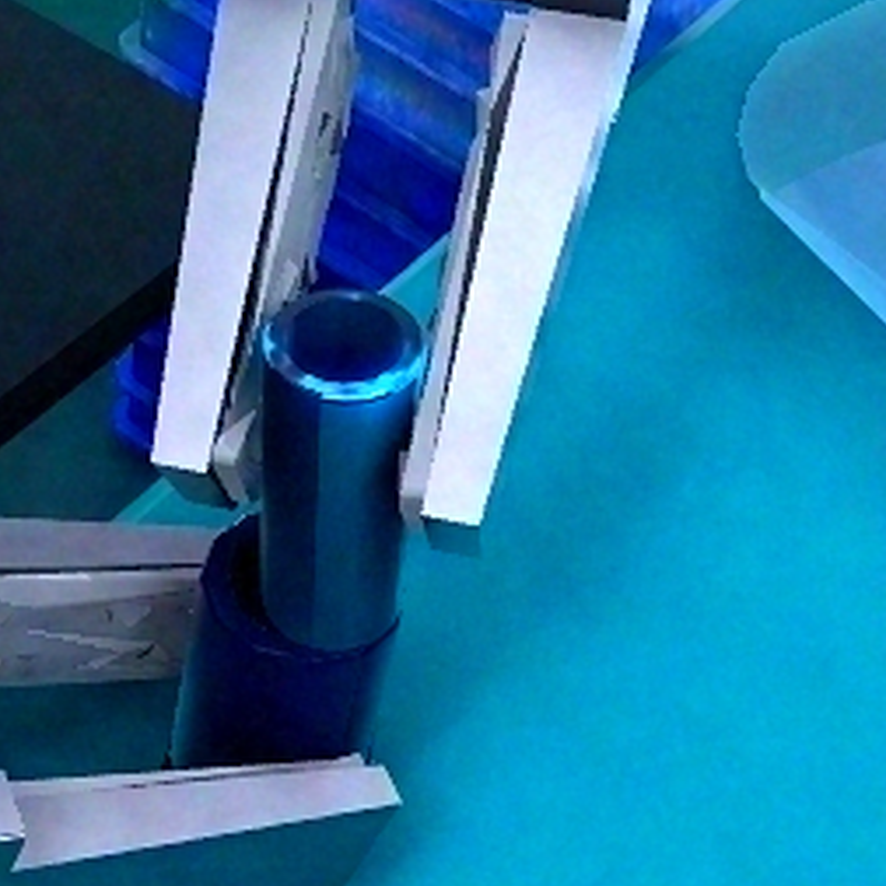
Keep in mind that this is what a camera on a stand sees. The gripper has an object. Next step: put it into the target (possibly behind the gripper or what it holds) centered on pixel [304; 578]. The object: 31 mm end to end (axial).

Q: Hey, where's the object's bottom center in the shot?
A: (331,597)

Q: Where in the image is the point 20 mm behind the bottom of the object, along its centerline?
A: (339,441)

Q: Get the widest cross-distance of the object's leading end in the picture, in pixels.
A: 142

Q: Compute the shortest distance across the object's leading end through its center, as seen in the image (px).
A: 110

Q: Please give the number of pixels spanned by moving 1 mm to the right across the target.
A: 11.0

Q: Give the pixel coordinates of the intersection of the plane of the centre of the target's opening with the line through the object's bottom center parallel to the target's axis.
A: (328,613)

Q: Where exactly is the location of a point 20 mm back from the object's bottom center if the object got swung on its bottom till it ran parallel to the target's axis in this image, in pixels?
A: (367,439)

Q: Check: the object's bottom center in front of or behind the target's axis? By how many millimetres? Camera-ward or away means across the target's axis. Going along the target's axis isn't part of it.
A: 3 mm in front

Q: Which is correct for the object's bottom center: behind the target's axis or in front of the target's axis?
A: in front

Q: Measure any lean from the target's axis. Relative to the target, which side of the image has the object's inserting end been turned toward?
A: Right

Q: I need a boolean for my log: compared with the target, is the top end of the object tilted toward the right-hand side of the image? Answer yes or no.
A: no

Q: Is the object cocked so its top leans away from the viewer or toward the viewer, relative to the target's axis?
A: toward

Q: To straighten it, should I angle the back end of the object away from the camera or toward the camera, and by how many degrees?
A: Away from the camera, 2.1 degrees
